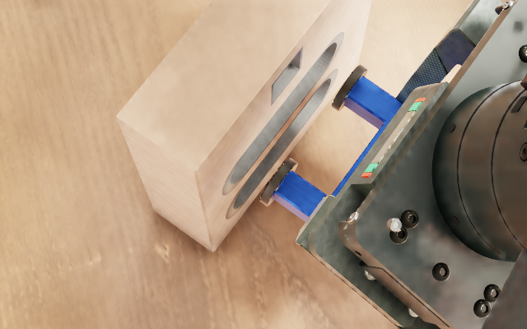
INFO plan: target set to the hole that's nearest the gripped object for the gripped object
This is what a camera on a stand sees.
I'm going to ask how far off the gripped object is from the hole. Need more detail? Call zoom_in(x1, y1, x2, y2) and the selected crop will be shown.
zoom_in(140, 10, 410, 280)
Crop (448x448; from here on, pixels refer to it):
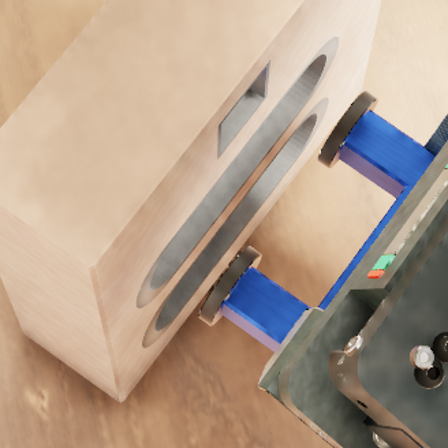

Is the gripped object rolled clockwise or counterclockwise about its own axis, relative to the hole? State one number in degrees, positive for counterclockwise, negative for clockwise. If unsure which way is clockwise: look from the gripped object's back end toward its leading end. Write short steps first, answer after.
Across its leading end, its midline runs from (198,315) to (365,93)
Matched to the hole, that would run from (198,315) to (364,94)
So it's rolled about 1° counterclockwise
Answer: 1

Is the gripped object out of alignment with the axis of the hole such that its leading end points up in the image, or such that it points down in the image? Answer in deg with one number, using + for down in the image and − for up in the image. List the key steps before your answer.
Leading end at (283,202)
20 mm back along its center line: (347,247)
If it were straight, that would be at (348,245)
The difference has a component of 1.3 px down in the image
At about 3.97 px/mm, that's 1.3 / 3.97 = 0.3 mm
Its back end leans asin(0.3 / 20) = 1° that way, so its leading end points up in the image
Answer: -1

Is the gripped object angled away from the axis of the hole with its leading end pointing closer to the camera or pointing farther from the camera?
closer

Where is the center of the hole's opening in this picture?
(240,170)

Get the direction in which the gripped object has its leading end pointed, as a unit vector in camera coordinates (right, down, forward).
[-0.81, -0.57, 0.13]

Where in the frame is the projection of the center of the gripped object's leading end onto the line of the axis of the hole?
(284,200)
